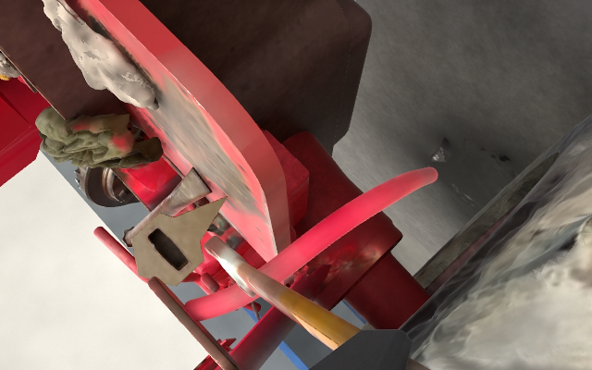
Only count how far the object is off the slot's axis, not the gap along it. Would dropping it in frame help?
Yes

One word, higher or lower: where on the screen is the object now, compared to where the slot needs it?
higher

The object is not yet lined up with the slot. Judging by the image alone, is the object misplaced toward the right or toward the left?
Toward the right

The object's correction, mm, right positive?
-26.0 mm

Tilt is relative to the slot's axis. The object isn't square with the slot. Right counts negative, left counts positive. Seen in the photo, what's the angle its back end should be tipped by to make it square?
5°

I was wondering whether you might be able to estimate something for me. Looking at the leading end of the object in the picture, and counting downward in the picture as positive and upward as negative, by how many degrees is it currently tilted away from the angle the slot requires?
-3°
